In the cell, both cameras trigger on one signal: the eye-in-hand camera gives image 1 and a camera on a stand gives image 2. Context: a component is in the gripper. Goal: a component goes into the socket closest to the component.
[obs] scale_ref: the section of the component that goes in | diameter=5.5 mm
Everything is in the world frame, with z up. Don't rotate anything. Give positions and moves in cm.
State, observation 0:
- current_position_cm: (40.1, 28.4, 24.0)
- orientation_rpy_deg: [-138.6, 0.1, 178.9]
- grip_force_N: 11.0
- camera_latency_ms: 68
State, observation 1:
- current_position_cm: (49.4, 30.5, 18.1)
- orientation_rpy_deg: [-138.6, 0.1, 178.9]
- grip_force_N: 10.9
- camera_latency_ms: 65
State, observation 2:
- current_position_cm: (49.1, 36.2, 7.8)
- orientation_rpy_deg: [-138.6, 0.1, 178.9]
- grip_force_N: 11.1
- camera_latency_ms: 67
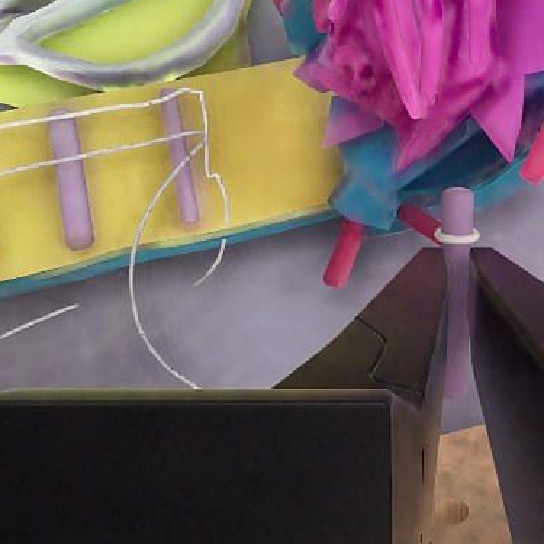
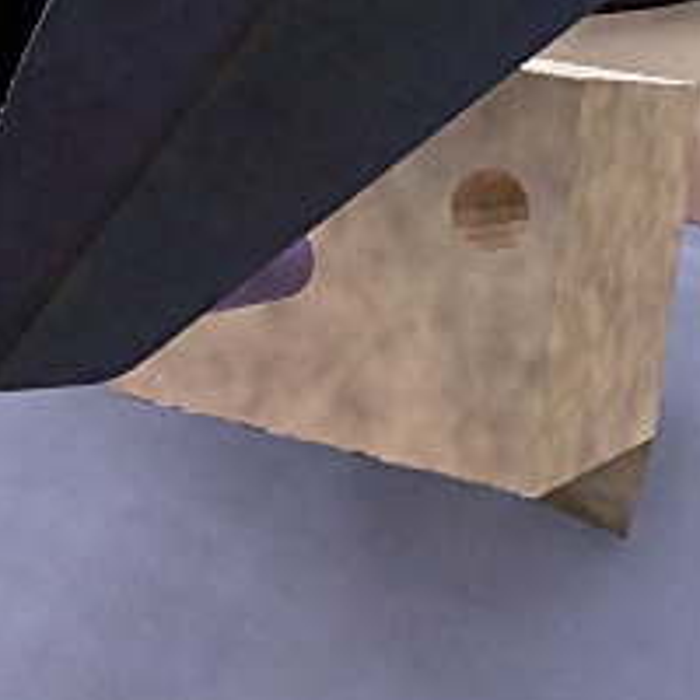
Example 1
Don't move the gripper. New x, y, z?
(49.1, 36.2, 7.8)

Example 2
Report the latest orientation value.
[-138.6, 0.1, 178.9]

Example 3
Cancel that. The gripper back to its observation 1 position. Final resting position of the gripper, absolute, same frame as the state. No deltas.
(49.4, 30.5, 18.1)
